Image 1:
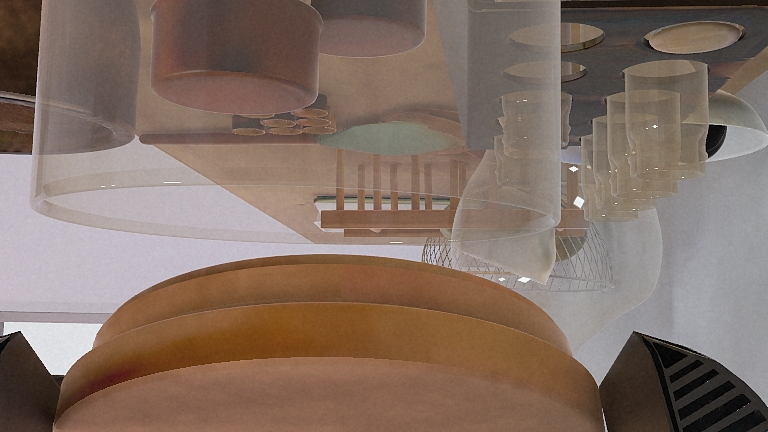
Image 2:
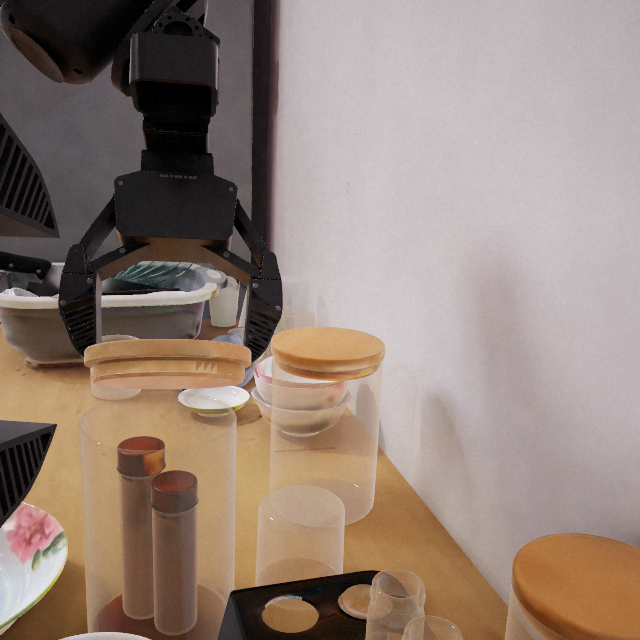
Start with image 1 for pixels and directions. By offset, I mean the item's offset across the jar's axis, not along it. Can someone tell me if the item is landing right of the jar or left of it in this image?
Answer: It's landing right of it.

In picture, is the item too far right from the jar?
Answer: Yes

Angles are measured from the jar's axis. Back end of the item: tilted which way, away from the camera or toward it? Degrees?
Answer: Toward the camera, 24.9°

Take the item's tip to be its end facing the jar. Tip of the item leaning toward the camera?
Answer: No

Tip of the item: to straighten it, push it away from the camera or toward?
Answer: Toward

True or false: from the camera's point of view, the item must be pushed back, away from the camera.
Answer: False

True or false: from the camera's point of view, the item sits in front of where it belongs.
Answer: False

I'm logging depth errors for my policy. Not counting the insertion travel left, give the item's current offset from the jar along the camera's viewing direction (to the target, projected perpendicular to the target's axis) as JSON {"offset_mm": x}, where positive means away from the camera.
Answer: {"offset_mm": 9.3}
